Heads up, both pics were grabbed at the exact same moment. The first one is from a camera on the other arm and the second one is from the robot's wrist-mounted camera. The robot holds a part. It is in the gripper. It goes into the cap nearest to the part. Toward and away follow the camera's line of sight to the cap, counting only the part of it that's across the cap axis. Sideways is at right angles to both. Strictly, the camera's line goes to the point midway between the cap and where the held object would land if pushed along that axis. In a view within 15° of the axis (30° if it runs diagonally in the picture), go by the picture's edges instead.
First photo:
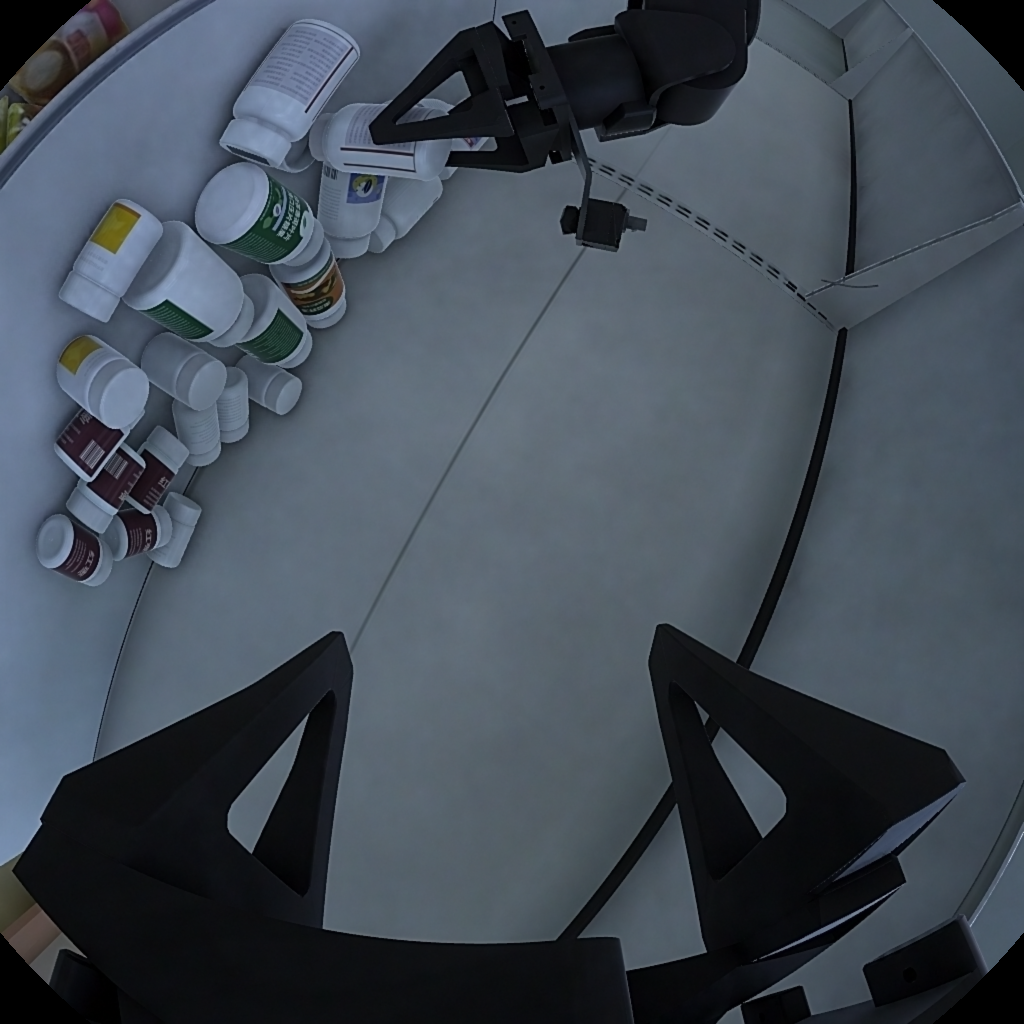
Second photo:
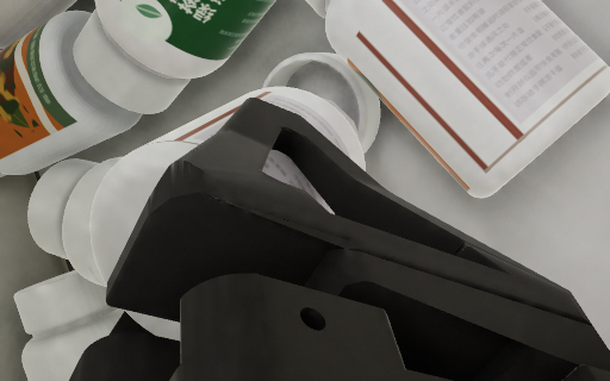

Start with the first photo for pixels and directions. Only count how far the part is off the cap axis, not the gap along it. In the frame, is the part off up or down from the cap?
up
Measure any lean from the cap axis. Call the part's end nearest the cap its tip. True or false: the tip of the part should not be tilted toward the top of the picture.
False
